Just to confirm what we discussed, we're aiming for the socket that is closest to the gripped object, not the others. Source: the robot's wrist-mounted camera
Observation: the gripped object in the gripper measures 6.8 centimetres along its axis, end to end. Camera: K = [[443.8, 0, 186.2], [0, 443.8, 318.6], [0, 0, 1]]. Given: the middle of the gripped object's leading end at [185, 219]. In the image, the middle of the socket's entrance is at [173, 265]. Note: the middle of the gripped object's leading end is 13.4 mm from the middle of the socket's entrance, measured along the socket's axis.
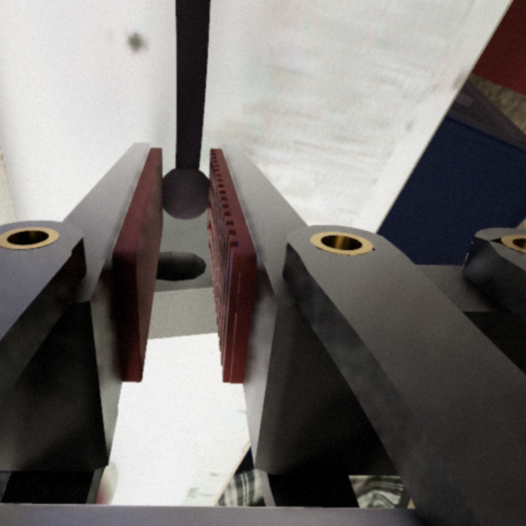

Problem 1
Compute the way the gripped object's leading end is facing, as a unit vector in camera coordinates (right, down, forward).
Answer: [-0.01, 0.80, 0.60]
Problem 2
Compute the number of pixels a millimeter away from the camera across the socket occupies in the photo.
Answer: 2.0
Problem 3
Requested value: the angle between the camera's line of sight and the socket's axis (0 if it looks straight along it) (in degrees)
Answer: 55.1°
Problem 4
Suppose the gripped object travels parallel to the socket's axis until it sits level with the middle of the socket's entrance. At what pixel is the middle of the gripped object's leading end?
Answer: [185, 259]
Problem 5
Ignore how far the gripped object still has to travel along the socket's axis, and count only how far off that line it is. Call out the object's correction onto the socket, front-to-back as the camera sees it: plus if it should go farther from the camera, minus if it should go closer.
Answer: -3.1 mm
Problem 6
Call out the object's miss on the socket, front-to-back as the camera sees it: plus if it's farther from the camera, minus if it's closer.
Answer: +3.1 mm
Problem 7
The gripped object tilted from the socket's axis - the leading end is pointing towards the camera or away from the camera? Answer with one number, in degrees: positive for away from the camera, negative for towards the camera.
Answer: -4.6
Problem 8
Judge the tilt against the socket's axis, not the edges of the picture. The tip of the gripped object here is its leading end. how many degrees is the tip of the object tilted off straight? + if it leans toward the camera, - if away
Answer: +4.6°
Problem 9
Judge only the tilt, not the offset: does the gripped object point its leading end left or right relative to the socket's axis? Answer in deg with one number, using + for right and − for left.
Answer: -0.3
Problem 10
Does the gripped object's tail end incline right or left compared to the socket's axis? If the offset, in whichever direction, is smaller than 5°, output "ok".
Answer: ok
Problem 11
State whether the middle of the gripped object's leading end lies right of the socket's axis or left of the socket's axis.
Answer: right
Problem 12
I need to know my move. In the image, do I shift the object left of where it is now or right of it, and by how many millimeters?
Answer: Left of it, 3.4 mm
